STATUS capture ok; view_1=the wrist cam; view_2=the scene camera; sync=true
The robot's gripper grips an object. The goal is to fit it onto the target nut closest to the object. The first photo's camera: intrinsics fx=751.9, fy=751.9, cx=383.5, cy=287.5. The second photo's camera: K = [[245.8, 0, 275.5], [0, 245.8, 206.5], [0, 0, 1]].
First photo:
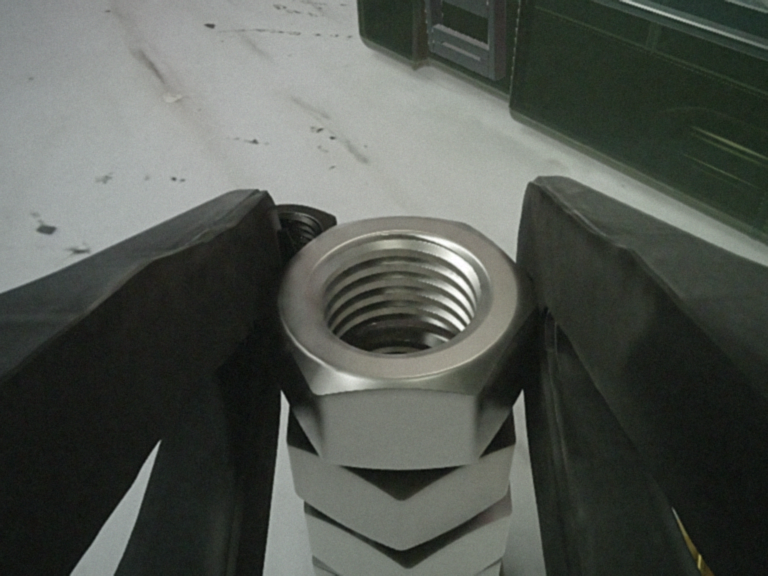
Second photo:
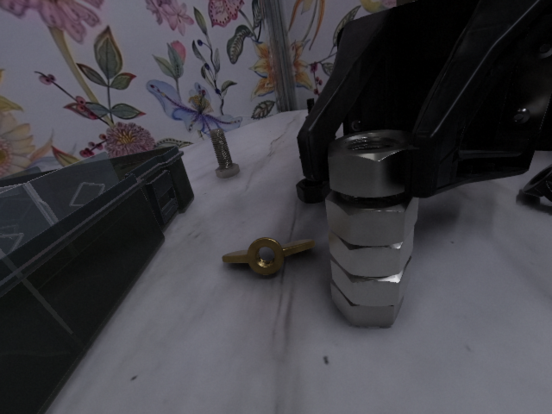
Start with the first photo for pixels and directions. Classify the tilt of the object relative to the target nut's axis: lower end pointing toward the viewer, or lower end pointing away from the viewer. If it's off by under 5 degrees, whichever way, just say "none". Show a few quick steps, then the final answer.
If it were straight, the object would be seen about 41° from end-on
It's seen about 41° from end-on
Its top leans 41 - 41 = 0°
Answer: none

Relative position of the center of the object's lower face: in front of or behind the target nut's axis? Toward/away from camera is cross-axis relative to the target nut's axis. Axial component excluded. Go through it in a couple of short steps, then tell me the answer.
The first photo: lower end at (401, 375), target nut at (398, 381)
The second photo: lower end at (371, 180), target nut at (370, 191)
Let g be the gap along the axis, d the offset away from the first photo's camera, and s the offset to the right in the first photo
s ≈ 0.3 mm
In the first photo it looks 0.6 mm out along the axis: 0.65 g + 0.76 d = 0.6
In the second photo it looks 3.1 mm out along the axis: 0.9 g - 0.4 d + 0.17 s = 3.1
Solving: g = 2.7 mm, d = -1.5 mm
Answer: in front

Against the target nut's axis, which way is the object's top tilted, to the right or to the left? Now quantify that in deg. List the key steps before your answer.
Lower end at (401, 375)
10 mm back along its center line: (398, 304)
If it were straight, that would be at (400, 304)
The difference has a component of 2.2 px to the left
At about 10.67 px/mm, that's 2.2 / 10.67 = 0.2 mm
Its top leans asin(0.2 / 10) = 1° that way, so its lower end points to the right
Answer: 1 degree left

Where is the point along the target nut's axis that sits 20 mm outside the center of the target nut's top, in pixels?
(396, 232)

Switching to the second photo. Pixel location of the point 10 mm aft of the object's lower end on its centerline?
(371, 147)

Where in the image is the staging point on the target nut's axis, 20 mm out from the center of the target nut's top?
(368, 122)

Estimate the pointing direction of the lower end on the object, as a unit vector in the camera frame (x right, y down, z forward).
[0.17, 0.87, 0.46]

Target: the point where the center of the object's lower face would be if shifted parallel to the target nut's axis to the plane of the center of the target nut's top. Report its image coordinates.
(371, 188)

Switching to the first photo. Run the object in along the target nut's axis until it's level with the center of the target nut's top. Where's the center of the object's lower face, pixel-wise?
(401, 392)

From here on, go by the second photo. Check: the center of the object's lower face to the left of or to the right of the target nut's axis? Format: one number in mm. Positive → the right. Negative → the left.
+0.3
